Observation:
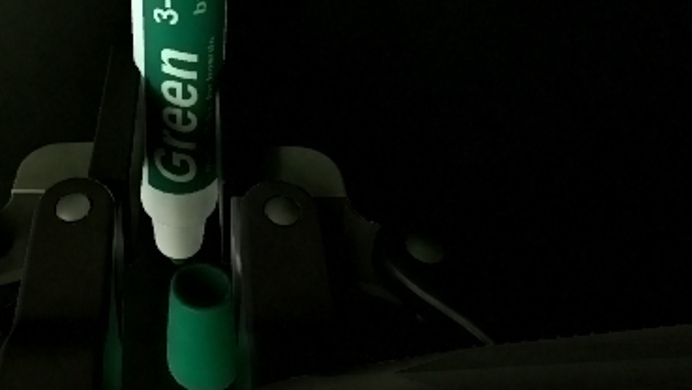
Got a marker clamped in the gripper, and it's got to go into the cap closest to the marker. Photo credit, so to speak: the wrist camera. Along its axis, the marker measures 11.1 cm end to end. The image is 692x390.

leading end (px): (178, 260)
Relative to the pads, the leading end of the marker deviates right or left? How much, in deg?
0 deg
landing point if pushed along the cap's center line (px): (179, 284)
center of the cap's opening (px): (202, 285)
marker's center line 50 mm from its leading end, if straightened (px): (178, 70)
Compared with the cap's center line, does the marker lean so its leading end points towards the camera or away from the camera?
away
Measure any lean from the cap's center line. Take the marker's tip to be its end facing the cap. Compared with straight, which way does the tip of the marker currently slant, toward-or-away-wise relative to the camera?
Away from the camera
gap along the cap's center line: 7 mm
